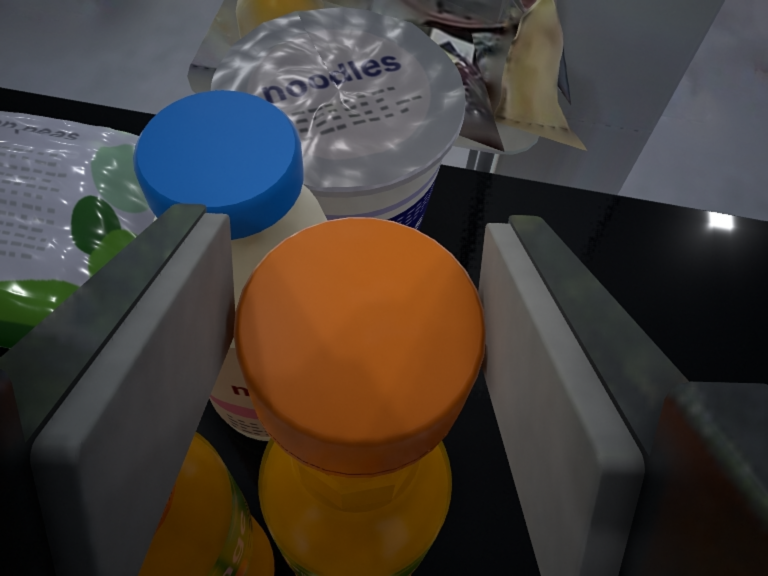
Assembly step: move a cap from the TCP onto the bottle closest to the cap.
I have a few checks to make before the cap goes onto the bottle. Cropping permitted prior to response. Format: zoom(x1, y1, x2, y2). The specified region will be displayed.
zoom(140, 126, 590, 576)
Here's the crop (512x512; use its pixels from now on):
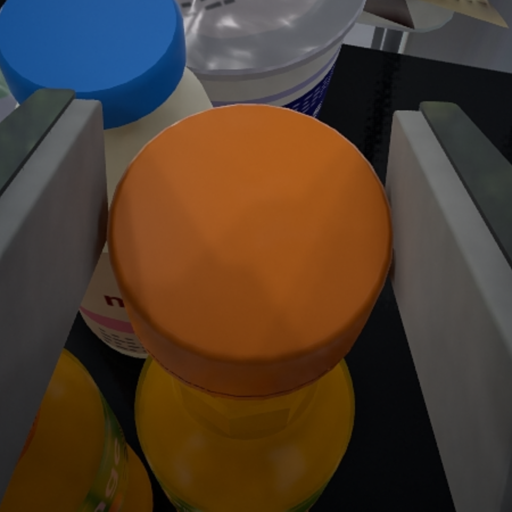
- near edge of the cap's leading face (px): [245, 401]
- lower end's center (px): [248, 275]
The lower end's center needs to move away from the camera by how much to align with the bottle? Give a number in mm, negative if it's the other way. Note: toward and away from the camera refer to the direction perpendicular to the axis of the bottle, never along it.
3.2
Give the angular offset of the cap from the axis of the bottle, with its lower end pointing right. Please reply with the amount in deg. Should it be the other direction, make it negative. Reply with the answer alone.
-1
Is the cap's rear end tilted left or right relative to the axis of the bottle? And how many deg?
right, 1°
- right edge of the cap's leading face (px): [371, 278]
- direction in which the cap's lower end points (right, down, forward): [-0.06, 0.46, 0.89]
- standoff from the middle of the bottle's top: 35.9 mm
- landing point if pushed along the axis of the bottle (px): [246, 359]
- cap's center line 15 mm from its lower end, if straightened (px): [249, 222]
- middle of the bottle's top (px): [246, 341]
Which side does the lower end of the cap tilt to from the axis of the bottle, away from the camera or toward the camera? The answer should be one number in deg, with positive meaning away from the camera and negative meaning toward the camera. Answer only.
3
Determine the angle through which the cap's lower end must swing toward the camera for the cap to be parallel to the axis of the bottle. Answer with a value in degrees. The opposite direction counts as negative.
3
